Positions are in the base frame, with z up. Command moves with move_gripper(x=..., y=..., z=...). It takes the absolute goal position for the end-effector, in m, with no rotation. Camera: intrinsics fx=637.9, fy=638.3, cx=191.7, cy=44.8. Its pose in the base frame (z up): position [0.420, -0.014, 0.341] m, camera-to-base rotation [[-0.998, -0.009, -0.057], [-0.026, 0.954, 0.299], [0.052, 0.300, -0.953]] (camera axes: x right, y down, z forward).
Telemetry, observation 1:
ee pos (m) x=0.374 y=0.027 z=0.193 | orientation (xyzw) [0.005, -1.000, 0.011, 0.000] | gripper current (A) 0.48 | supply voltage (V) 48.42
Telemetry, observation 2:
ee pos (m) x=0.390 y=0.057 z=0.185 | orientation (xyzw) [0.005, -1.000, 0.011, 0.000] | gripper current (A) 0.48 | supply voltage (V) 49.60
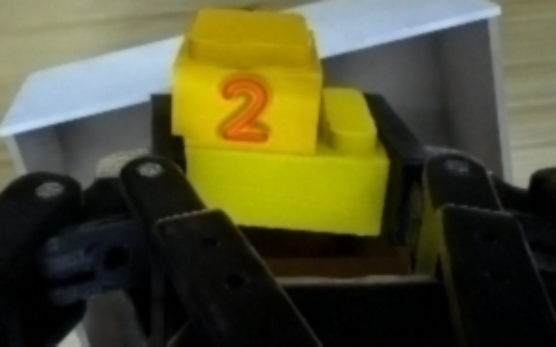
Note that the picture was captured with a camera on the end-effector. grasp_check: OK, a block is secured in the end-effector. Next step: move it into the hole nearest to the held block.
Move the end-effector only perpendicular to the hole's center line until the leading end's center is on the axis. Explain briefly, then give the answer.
Now at x=0.390 y=0.057 z=0.185
Move by x=-0.010 y=0.000 z=-0.017
x: 0.390 - 0.010 = 0.380
y: 0.057 + 0.000 = 0.057
z: 0.185 - 0.017 = 0.168
So: move_gripper(x=0.380, y=0.057, z=0.168)
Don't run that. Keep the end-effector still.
move_gripper(x=0.390, y=0.057, z=0.185)
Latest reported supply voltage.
49.60 V
